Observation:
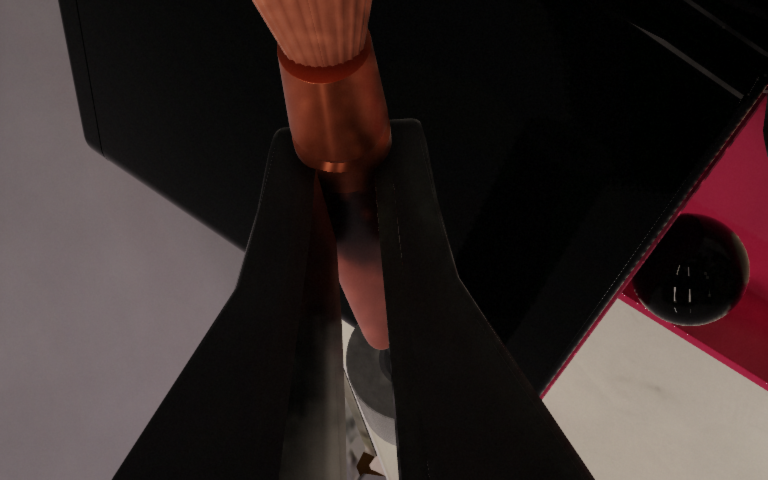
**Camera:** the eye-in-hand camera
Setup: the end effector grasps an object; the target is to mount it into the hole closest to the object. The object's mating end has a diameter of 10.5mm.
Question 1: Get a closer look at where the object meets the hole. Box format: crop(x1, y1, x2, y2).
crop(260, 230, 470, 440)
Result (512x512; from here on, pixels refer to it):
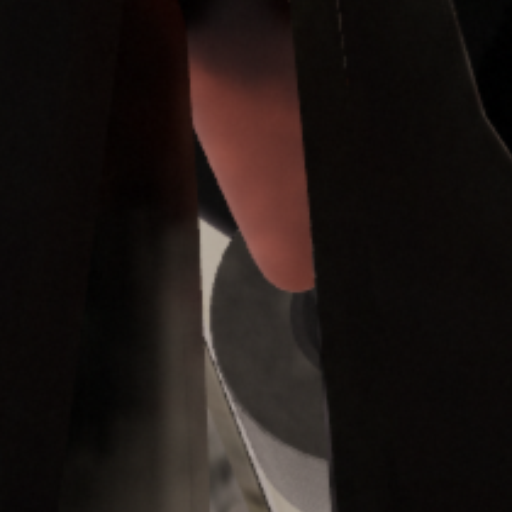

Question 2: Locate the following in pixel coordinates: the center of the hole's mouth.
(361, 312)

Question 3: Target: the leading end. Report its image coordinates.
(297, 260)

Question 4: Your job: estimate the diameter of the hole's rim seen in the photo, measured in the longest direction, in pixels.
120 px

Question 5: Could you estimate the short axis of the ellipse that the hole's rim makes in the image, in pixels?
117 px

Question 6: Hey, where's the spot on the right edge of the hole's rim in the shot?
(421, 311)

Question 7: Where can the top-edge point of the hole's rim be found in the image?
(361, 253)

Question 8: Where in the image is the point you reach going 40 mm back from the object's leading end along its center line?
(260, 63)

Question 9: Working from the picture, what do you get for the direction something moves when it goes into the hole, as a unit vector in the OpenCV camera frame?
[0.04, 0.34, 0.94]

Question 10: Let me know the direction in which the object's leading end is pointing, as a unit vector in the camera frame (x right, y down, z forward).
[0.06, 0.42, 0.90]

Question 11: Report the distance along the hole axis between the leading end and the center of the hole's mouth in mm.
Unclear when looking along the axis: roughly 25 to 46 mm. A look from the side would help.

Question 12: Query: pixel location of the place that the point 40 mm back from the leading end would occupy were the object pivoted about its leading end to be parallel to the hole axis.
(272, 116)

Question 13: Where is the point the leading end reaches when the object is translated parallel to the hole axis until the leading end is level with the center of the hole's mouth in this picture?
(308, 327)

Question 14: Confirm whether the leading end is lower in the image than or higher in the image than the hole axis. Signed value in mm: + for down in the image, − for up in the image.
1.4

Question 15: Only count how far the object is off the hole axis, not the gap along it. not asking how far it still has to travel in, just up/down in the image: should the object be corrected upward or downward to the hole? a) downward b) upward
b

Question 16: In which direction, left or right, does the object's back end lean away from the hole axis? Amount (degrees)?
left, 1 degree

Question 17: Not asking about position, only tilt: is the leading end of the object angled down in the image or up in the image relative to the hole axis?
down

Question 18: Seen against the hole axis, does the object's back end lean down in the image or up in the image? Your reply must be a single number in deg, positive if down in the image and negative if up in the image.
-5
